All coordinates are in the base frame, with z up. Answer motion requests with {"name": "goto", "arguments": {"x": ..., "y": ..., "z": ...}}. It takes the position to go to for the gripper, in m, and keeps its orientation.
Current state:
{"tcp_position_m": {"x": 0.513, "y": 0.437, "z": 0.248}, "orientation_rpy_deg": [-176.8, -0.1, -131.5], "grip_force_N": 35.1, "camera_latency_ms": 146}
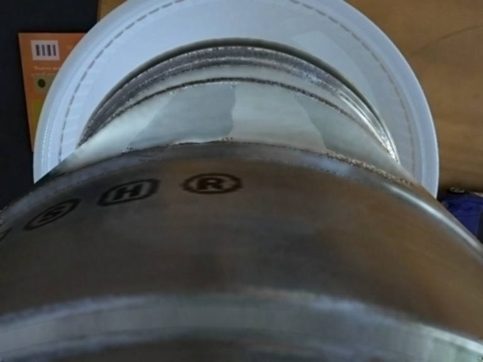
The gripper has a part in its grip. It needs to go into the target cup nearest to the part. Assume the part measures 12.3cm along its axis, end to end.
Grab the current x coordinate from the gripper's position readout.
0.513
